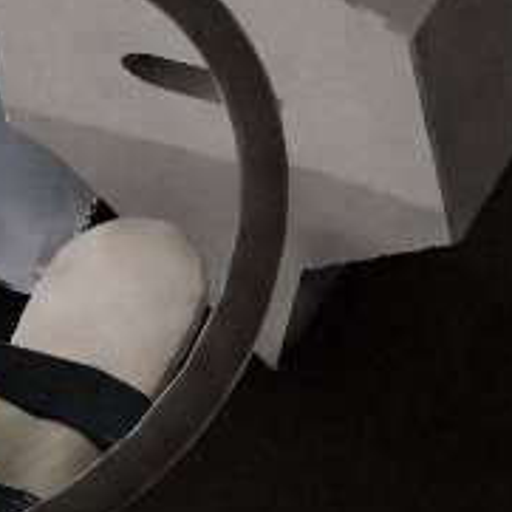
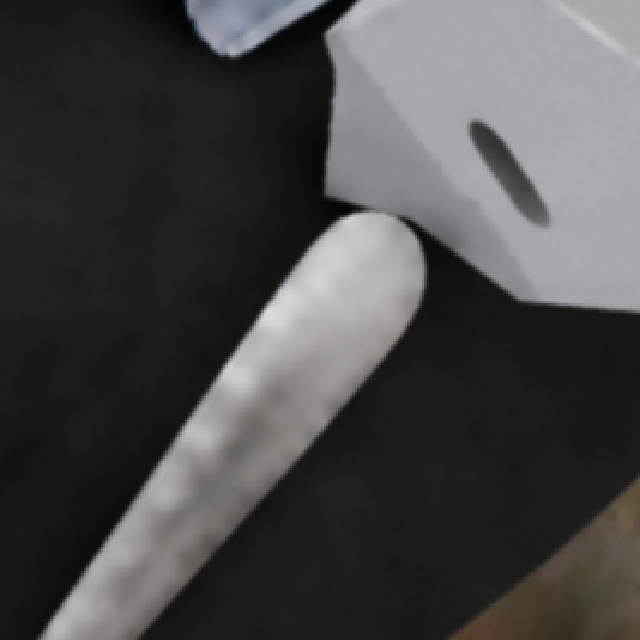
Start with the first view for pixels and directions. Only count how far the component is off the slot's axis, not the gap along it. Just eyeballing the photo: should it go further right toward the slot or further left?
It should go further left.
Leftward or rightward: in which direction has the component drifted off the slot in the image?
Rightward
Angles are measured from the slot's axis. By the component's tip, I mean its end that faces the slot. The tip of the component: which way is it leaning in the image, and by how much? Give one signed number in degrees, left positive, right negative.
6°
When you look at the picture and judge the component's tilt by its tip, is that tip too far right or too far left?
The tip is too far left.
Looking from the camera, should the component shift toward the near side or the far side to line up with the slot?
Near side
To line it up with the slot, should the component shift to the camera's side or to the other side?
the camera's side
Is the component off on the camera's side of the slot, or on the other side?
the other side
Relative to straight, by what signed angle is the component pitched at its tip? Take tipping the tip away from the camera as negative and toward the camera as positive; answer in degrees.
+4°
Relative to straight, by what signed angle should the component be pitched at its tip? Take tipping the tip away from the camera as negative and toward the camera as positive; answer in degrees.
-4°
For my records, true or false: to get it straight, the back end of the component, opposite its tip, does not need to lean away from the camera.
True
